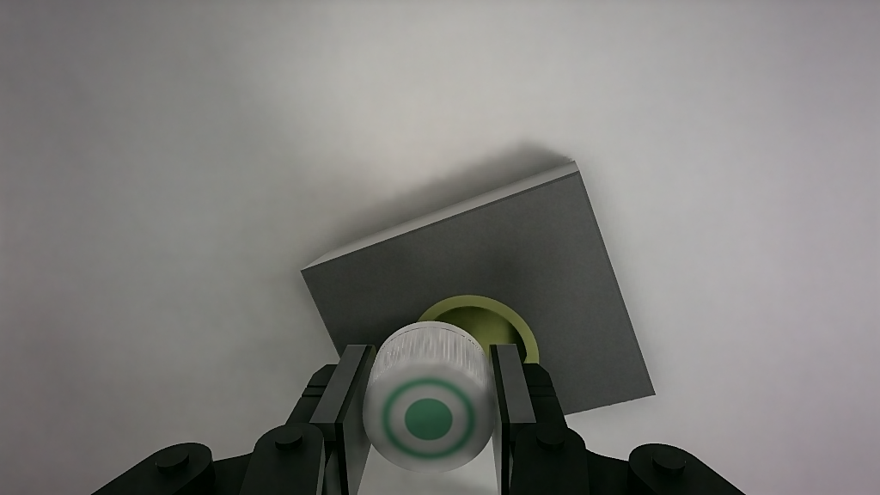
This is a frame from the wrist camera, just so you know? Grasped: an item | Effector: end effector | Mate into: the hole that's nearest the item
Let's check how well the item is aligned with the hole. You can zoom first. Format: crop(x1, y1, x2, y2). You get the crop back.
crop(290, 180, 580, 470)
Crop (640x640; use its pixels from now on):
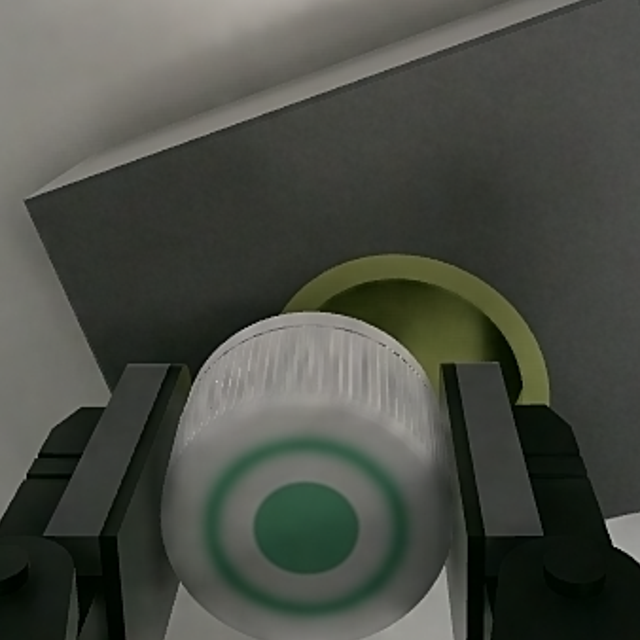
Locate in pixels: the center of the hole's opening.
(402, 391)
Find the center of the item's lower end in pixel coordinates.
(312, 428)
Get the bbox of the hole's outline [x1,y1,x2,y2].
[287, 278, 523, 497]
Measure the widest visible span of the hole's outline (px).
241 px
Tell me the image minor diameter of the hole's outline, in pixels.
214 px
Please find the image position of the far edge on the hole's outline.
(365, 488)
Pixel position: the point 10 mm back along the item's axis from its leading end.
(309, 476)
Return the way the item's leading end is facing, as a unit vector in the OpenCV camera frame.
[0.02, -0.29, 0.96]
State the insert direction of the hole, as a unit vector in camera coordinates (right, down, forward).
[0.20, -0.26, 0.95]
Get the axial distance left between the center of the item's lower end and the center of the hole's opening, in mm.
21.7 mm
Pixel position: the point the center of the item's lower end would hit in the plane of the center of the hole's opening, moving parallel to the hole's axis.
(347, 350)
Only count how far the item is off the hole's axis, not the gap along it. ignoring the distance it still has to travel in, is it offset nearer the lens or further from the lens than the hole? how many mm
nearer the lens, 2.7 mm
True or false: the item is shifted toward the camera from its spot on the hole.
True
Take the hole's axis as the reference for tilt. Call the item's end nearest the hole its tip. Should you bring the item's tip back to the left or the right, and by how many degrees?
The right, 10°
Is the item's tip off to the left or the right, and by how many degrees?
The left, 10°
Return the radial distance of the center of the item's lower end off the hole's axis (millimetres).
9.3 mm
